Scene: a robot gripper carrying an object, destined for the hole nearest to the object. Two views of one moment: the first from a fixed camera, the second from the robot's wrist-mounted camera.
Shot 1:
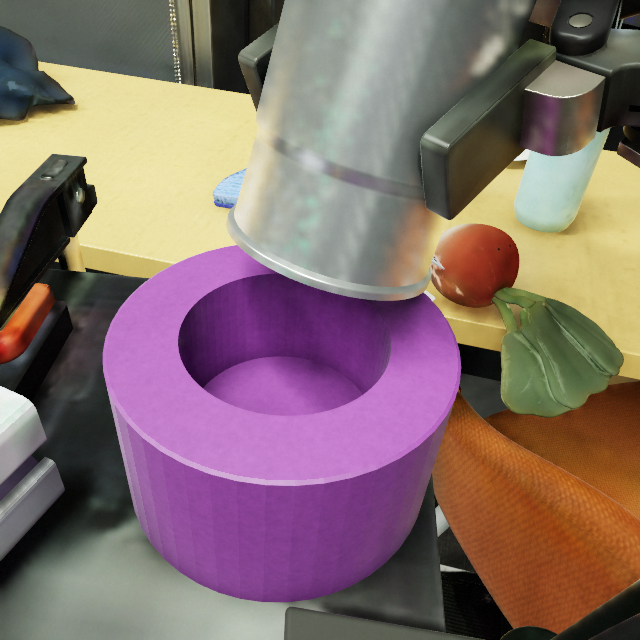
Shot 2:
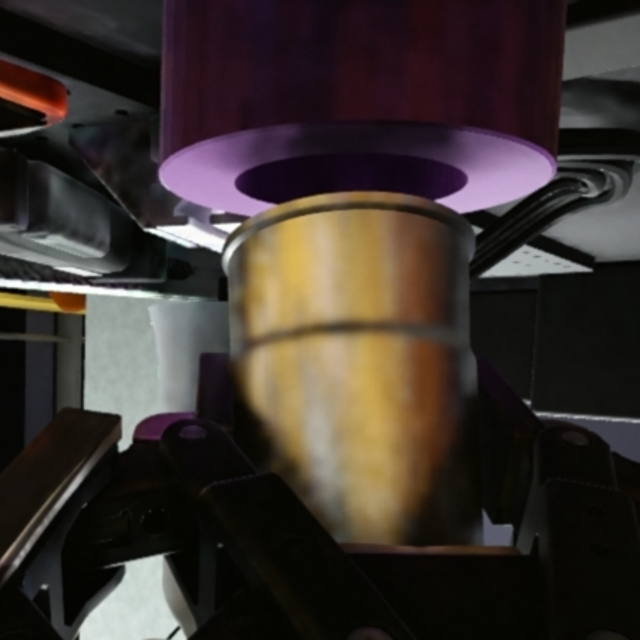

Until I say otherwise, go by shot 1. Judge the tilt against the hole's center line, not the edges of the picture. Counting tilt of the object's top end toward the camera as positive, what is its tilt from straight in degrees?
-12°

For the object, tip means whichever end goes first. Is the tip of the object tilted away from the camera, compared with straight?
No

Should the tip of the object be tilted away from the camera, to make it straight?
Yes

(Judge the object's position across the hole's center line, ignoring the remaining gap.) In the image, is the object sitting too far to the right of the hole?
Yes

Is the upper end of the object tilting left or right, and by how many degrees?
Right, 12 degrees

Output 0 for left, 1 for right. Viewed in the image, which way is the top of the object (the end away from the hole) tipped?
1

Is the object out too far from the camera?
Yes

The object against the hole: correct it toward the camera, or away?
toward the camera
